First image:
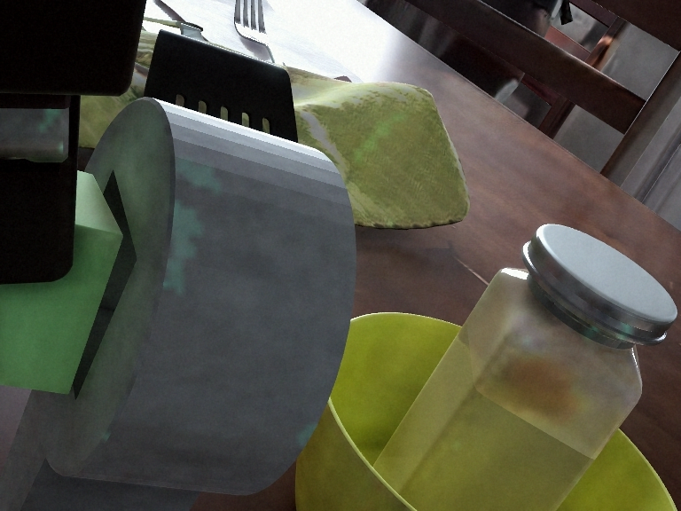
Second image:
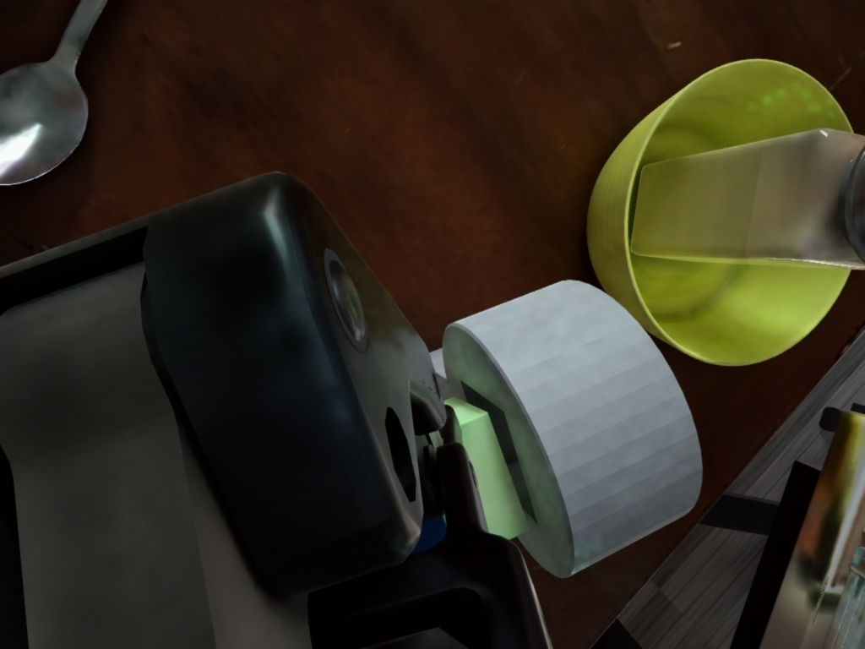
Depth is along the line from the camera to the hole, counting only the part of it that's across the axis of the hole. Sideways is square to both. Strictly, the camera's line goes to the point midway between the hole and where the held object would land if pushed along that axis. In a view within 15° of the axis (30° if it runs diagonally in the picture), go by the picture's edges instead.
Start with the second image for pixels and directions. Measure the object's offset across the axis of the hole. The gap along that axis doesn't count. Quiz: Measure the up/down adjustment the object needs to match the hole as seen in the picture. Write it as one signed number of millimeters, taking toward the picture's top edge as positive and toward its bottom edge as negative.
+1.8 mm
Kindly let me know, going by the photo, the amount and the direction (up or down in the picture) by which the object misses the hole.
Down, 1.8 mm
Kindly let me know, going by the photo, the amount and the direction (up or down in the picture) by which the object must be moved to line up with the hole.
Up, 1.8 mm
